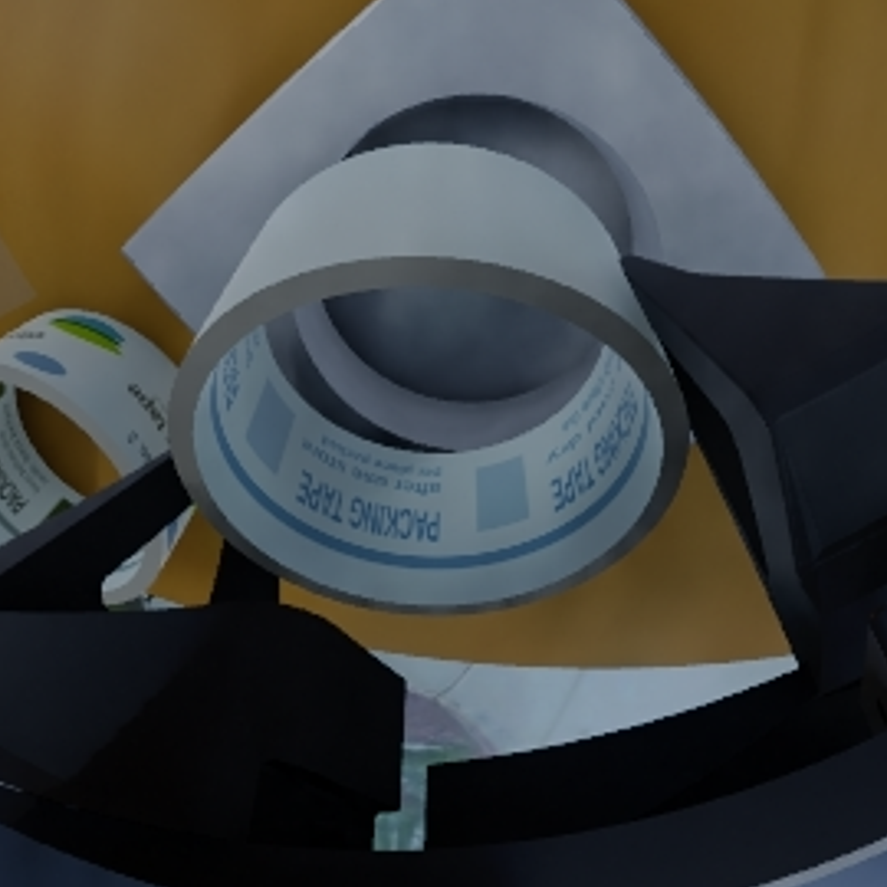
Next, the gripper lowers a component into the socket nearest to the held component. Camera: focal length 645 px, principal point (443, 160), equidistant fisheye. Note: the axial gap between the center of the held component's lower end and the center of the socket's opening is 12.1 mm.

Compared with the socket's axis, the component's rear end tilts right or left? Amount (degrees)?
Left, 1°

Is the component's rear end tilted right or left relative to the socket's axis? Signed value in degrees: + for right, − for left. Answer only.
-1

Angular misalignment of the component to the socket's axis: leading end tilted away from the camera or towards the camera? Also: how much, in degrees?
Towards, 13°

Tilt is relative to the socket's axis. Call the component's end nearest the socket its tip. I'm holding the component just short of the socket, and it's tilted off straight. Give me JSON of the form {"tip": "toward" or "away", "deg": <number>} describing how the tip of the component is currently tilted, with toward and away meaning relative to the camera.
{"tip": "toward", "deg": 13}

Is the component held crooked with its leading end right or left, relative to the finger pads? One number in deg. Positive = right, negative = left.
1

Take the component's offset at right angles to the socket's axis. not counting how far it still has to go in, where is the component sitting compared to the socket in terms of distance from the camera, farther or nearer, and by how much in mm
farther, 5.5 mm

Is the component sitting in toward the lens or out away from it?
out
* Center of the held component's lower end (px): (434, 331)
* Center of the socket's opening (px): (479, 287)
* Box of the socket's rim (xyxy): [289, 93, 662, 450]
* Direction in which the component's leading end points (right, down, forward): [0.02, -0.34, 0.94]
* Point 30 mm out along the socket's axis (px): (486, 335)
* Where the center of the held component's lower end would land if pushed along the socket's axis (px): (435, 312)
